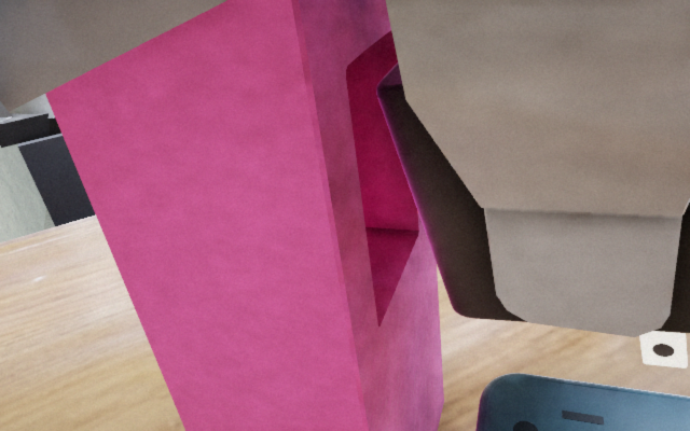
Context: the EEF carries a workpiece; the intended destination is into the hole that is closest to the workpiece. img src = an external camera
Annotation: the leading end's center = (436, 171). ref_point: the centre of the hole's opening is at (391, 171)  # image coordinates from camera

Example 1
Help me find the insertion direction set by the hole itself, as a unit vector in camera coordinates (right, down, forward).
[-0.93, -0.06, 0.35]

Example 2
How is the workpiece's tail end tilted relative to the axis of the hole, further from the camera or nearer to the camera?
Nearer

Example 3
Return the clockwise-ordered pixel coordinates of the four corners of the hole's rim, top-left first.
(344, 66), (403, 20), (419, 232), (378, 329)

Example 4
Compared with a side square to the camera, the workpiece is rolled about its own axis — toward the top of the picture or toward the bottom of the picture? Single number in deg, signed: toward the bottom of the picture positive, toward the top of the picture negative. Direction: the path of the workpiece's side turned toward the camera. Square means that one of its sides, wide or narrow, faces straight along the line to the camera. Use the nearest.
29.6

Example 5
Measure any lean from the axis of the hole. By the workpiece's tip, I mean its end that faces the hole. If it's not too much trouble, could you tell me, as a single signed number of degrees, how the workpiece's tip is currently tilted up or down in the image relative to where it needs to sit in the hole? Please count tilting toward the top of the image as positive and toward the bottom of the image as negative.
-6.5°

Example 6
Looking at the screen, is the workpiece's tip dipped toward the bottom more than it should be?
Yes

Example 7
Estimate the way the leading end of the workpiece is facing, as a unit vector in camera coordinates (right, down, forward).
[-0.83, 0.04, 0.56]

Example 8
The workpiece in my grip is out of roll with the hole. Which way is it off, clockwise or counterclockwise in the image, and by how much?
Counterclockwise, by 6.3°.

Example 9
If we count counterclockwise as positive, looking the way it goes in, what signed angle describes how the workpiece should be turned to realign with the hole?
-6.3°

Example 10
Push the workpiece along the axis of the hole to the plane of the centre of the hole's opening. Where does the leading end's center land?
(391, 170)

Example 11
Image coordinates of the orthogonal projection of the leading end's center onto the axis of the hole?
(437, 172)

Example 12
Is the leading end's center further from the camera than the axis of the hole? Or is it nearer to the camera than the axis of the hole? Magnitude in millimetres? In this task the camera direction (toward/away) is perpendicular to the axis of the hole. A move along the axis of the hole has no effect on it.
Nearer, 0.1 mm
